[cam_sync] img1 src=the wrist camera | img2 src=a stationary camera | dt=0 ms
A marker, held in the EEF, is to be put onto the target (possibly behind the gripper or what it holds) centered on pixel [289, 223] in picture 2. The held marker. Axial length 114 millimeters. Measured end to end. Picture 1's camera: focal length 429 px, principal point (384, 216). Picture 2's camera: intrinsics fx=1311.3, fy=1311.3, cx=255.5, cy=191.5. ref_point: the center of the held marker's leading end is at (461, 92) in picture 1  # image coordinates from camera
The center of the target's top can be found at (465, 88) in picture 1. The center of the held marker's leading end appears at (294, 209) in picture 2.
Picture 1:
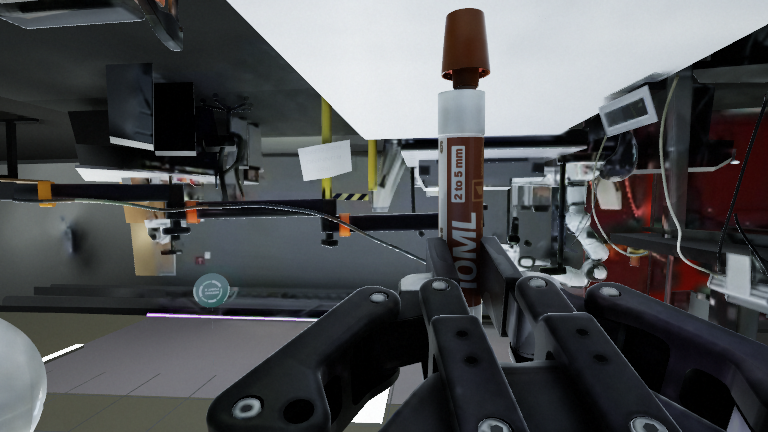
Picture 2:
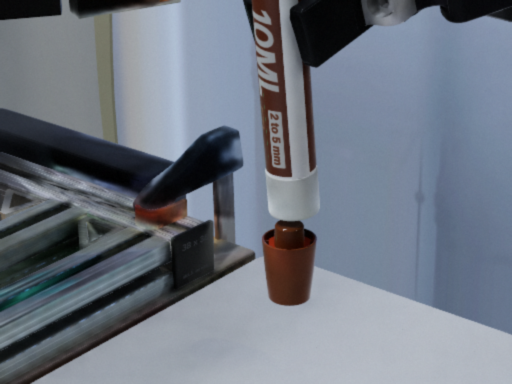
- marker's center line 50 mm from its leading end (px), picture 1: (460, 223)
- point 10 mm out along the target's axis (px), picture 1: (465, 114)
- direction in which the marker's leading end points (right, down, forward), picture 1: [-0.02, -0.99, -0.13]
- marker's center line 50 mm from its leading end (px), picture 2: (284, 75)
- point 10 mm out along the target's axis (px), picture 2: (289, 197)
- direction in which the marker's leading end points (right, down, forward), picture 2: [0.08, 0.88, 0.46]
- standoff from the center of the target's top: 3.0 mm
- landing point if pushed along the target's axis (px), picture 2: (294, 216)
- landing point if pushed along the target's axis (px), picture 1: (461, 85)
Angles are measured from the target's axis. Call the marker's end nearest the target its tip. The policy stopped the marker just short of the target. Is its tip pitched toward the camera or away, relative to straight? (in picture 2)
Its tip is pitched away from the camera.
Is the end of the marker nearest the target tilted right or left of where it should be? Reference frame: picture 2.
right
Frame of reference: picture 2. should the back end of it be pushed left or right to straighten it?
right
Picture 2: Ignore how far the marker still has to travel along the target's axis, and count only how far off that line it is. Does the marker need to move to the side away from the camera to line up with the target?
No
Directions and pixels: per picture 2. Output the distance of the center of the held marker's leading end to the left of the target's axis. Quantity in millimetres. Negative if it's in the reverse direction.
-1.8
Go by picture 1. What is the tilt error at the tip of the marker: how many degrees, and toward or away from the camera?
5° toward the camera
